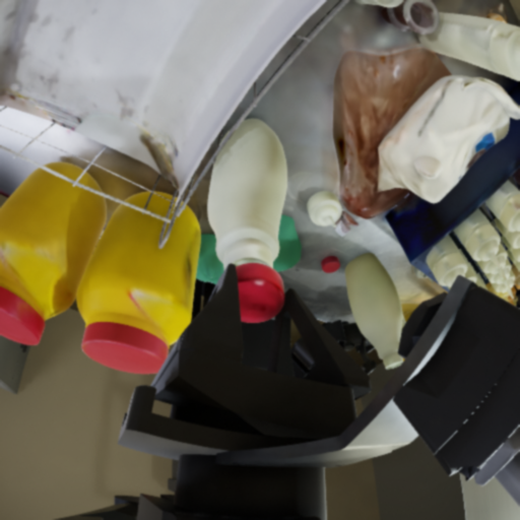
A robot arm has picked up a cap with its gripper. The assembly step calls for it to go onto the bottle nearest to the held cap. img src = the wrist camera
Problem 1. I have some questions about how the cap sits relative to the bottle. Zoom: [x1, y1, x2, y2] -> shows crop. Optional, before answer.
[180, 220, 290, 330]
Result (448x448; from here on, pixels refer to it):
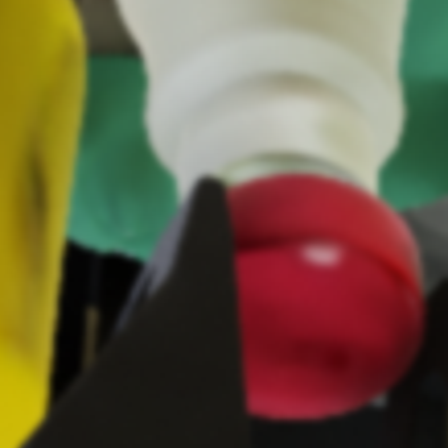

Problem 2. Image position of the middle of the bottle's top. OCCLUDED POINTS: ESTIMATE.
[279, 222]

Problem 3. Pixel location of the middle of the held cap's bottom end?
[295, 273]

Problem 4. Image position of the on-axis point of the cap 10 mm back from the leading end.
[296, 319]

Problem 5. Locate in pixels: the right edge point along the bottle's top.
[379, 217]

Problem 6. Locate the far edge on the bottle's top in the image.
[282, 281]

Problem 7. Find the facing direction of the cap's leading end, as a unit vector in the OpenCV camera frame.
[-0.03, -0.58, 0.81]

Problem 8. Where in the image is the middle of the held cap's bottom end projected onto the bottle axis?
[282, 290]

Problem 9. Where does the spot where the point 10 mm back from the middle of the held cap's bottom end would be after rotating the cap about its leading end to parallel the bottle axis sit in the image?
[298, 328]

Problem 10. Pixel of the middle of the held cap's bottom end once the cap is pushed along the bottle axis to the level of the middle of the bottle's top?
[291, 205]

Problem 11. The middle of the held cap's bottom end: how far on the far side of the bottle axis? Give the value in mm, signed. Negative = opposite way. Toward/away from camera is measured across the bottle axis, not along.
-4.2

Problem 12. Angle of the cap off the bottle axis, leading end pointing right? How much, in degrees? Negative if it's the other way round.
+1.7

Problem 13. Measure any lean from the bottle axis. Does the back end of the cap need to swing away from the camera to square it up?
Yes

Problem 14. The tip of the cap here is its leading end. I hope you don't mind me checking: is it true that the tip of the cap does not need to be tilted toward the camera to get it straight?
No
